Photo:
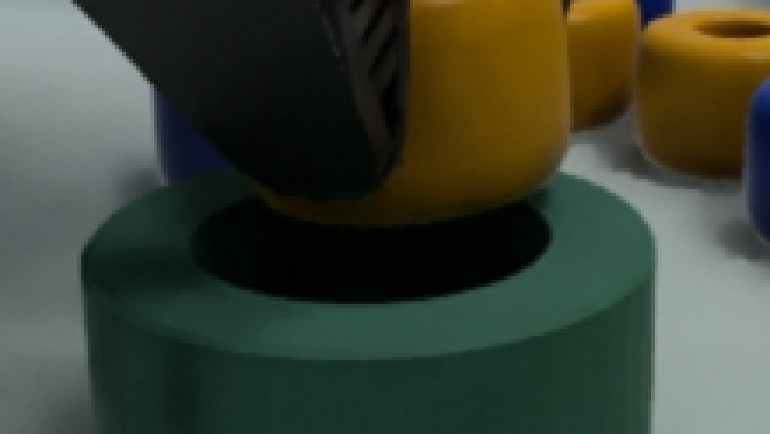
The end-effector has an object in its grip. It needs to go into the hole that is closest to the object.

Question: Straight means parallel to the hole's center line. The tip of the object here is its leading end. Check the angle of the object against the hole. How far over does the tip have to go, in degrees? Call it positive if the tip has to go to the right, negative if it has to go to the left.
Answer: -4.5°
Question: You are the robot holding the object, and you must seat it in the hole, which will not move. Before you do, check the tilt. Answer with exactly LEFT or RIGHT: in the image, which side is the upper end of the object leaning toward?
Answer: LEFT
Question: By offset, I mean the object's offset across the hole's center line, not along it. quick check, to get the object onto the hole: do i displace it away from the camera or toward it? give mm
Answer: toward the camera, 9.4 mm
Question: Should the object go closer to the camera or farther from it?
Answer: Closer
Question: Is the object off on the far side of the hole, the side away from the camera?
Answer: Yes
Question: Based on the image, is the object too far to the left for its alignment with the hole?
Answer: No
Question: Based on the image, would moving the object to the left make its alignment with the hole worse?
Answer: No
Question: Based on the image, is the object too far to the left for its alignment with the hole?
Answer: No
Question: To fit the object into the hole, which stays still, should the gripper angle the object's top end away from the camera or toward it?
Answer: Angle the top end 1.7 degrees toward the camera.
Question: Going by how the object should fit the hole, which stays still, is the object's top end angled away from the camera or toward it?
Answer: The top end is angled 1.7 degrees away from the camera.
